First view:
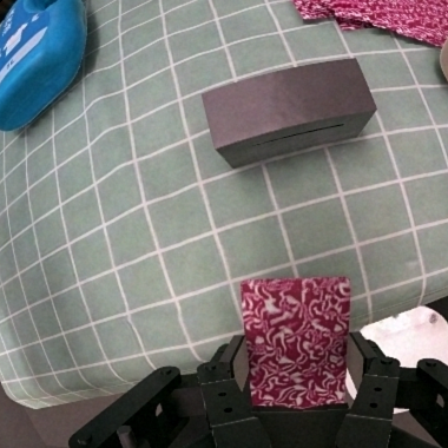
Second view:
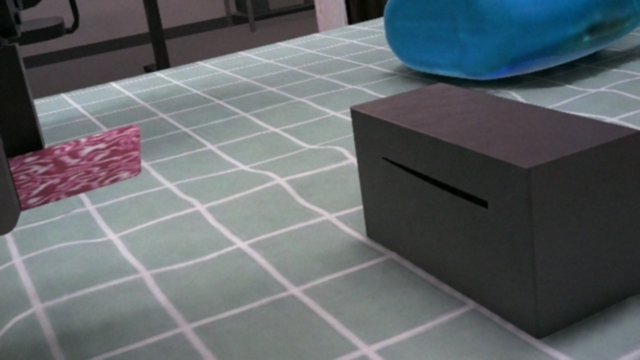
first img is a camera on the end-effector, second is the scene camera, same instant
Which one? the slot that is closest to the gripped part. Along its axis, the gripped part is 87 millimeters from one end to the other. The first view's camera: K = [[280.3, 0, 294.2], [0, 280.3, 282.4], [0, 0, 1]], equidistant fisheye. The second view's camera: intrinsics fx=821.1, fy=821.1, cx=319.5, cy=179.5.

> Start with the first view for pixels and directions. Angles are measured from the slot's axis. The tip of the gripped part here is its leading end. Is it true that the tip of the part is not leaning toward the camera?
No
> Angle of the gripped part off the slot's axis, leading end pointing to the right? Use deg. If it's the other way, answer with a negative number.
14
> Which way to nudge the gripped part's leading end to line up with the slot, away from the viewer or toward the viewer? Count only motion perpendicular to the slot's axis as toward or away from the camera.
Away
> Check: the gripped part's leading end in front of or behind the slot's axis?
In front
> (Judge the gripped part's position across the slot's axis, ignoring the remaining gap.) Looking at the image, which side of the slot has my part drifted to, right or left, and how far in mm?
Left, 23.3 mm
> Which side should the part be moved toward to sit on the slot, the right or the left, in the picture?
right
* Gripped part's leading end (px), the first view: (295, 278)
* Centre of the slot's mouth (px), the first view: (298, 134)
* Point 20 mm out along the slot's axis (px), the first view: (307, 163)
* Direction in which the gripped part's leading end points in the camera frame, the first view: [-0.03, -0.97, -0.25]
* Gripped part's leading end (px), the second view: (140, 146)
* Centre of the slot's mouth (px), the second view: (429, 180)
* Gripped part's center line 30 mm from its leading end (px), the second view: (36, 175)
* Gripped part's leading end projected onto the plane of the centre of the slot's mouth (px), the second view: (379, 84)
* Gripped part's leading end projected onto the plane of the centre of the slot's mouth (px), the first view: (252, 128)
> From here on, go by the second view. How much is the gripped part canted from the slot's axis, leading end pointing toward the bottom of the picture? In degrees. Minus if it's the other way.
0
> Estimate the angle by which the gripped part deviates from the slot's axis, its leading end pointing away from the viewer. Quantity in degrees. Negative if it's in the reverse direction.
-15
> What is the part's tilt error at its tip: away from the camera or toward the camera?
The tip is off by 15° toward the camera.
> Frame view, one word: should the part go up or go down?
down
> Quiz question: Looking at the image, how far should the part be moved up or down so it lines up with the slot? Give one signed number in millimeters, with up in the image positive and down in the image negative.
-33.7 mm
